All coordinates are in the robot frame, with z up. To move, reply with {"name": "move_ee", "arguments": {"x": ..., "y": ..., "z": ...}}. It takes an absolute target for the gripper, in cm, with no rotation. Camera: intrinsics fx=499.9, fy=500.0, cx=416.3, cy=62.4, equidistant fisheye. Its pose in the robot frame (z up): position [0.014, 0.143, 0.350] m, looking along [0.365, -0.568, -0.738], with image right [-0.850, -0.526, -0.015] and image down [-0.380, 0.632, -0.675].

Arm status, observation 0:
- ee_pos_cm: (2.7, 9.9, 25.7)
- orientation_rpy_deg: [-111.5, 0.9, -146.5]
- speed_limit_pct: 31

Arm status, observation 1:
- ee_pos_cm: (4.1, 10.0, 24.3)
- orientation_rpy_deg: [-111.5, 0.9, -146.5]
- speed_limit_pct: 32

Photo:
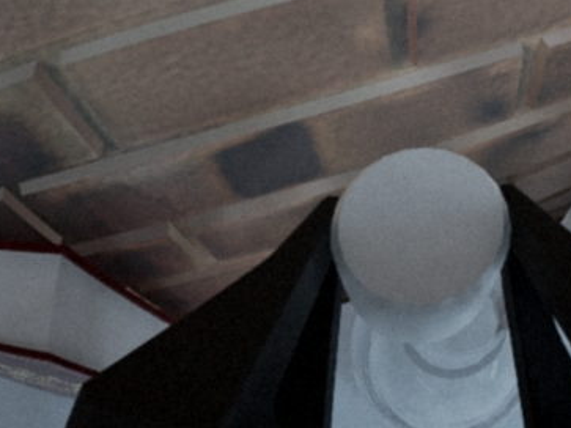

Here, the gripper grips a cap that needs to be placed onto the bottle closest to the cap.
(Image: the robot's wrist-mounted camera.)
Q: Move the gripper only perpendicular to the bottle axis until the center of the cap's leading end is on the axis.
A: {"name": "move_ee", "arguments": {"x": 3.1, "y": 9.6, "z": 24.3}}
